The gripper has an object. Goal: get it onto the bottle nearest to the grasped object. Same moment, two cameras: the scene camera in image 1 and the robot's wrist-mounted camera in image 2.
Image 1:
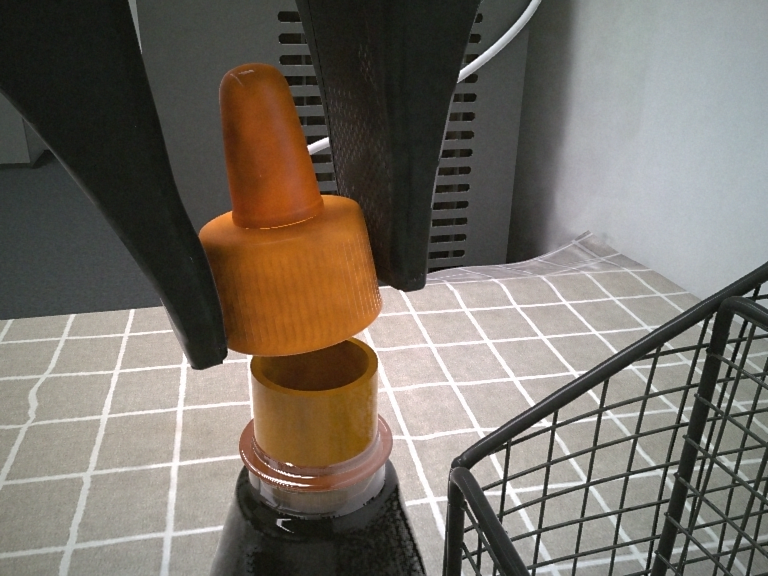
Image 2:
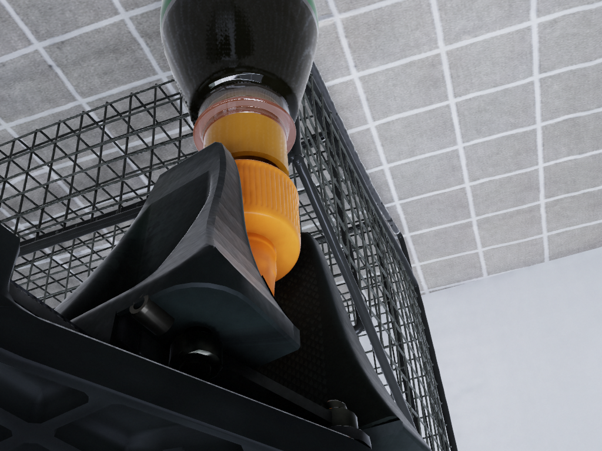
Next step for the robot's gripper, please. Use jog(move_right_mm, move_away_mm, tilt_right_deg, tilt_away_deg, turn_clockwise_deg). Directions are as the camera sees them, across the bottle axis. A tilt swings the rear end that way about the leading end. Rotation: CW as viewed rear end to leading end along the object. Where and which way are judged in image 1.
jog(2.6, 0.9, 9, -3, 0)
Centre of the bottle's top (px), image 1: (314, 361)
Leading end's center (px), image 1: (300, 316)
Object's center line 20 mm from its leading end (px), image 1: (280, 215)
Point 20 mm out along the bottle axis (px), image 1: (313, 267)
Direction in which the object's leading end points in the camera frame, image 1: [0.13, 0.92, 0.38]
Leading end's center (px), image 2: (242, 203)
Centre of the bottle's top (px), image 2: (246, 181)
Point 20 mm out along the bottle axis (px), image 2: (249, 235)
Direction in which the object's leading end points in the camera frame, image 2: [-0.10, -0.68, 0.73]
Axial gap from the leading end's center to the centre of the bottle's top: 10 mm
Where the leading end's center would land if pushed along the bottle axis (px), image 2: (241, 176)
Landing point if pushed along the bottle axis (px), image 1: (301, 364)
